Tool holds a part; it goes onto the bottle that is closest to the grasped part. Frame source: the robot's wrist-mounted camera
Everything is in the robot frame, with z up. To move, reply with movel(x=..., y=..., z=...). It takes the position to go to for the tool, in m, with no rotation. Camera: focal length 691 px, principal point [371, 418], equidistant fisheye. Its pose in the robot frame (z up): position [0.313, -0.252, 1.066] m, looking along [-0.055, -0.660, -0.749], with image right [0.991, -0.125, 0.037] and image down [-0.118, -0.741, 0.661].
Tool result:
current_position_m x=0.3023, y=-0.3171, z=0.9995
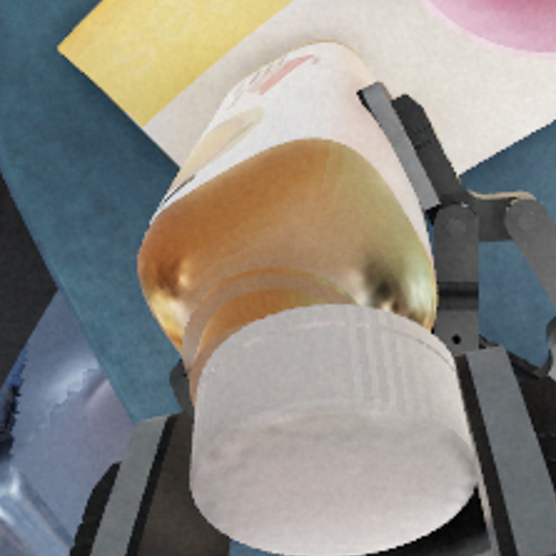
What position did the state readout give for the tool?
x=0.3023, y=-0.3171, z=0.9995

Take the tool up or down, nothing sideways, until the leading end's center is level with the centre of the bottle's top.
movel(x=0.3023, y=-0.3171, z=0.9809)

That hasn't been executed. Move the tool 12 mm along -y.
movel(x=0.3023, y=-0.3291, z=0.9995)
